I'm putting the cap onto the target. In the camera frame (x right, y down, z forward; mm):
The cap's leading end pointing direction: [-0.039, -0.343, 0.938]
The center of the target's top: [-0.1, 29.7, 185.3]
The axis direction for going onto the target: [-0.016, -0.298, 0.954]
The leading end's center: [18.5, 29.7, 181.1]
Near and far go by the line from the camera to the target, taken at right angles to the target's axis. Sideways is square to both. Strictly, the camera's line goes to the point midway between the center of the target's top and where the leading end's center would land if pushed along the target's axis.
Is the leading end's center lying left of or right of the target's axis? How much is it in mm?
Right, 18.6 mm
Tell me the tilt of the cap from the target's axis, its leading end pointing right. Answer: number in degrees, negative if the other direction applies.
-1
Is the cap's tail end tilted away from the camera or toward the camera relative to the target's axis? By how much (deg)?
Away, 3 degrees
